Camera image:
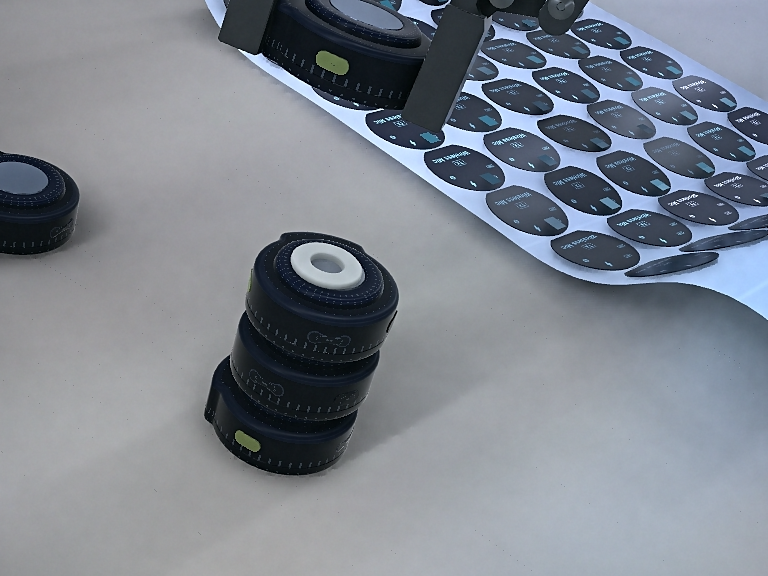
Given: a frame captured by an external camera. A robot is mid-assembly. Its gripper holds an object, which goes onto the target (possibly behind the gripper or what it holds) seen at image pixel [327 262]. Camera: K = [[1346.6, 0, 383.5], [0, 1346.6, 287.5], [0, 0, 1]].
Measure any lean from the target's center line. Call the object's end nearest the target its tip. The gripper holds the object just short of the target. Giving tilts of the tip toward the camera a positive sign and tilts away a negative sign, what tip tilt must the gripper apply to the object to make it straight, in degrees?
-7°
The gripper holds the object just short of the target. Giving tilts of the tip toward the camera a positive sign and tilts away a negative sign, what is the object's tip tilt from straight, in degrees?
+7°
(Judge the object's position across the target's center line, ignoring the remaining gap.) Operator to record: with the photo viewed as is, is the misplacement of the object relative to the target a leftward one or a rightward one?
Leftward
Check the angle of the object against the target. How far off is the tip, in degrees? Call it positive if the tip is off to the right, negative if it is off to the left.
-4°
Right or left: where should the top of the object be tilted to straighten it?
left
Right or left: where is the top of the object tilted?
right
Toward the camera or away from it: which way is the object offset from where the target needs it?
Away
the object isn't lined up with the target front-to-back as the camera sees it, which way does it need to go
forward, toward the camera
